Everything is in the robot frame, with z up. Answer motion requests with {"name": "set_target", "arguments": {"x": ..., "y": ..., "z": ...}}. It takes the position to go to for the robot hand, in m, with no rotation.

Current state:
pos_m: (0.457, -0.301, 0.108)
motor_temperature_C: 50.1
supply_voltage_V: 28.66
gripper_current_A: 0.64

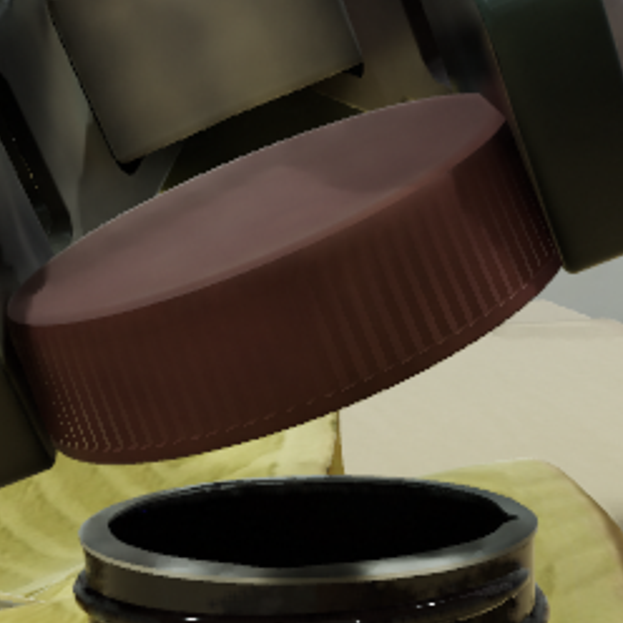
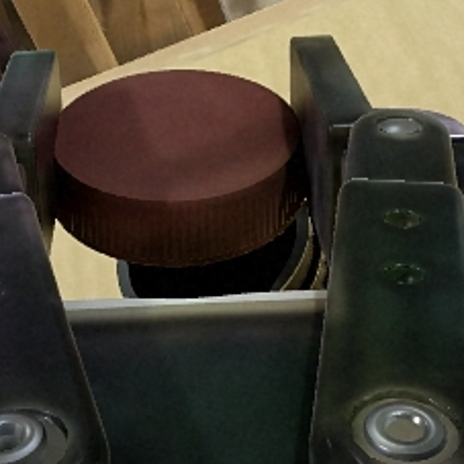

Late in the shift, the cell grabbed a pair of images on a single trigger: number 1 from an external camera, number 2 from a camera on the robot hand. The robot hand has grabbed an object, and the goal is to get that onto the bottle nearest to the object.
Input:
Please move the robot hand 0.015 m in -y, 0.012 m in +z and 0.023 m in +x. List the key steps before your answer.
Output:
Now at (0.457, -0.301, 0.108)
Move by (0.023, -0.015, 0.012)
x: 0.457 + 0.023 = 0.480
y: -0.301 - 0.015 = -0.316
z: 0.108 + 0.012 = 0.120
So: {"name": "set_target", "arguments": {"x": 0.480, "y": -0.316, "z": 0.120}}
